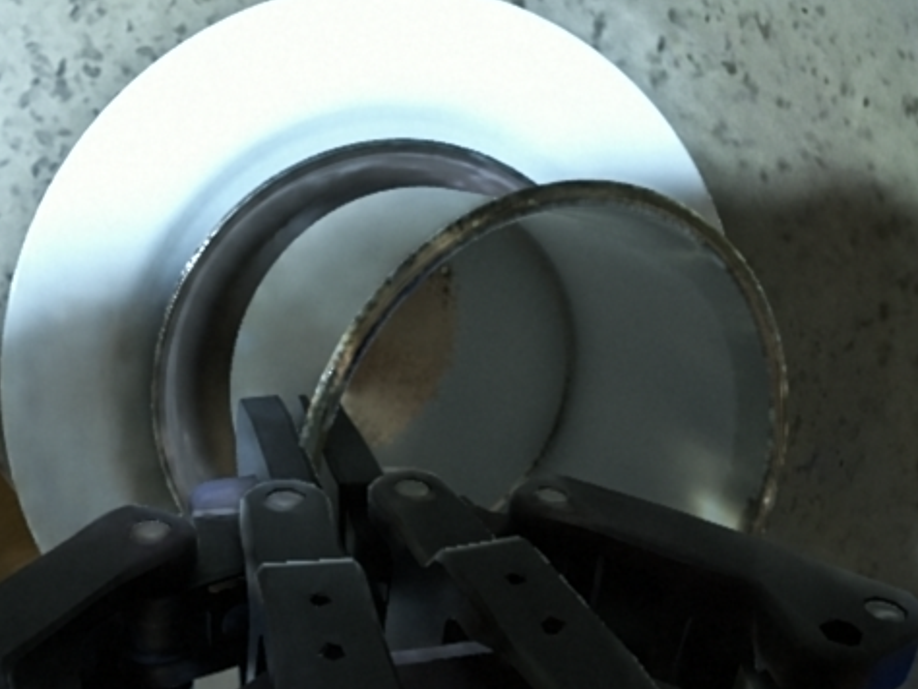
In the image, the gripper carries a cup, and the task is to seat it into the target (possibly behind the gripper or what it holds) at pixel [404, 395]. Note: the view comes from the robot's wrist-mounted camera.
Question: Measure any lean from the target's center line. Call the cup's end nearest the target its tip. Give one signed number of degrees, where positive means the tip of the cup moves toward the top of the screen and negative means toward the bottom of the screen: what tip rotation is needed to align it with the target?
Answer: -3.3
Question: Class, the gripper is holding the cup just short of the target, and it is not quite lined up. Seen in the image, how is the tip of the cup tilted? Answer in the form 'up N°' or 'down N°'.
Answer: up 3.3°
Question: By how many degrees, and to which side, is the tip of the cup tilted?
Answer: 6.6° to the left
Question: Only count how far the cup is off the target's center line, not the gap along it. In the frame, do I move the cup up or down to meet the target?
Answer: down
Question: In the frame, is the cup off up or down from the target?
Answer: up
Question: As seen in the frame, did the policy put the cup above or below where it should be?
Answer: Above
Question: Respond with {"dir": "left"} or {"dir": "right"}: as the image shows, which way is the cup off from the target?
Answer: {"dir": "left"}
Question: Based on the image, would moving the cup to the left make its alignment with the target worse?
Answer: Yes
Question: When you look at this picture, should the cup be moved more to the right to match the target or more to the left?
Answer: right
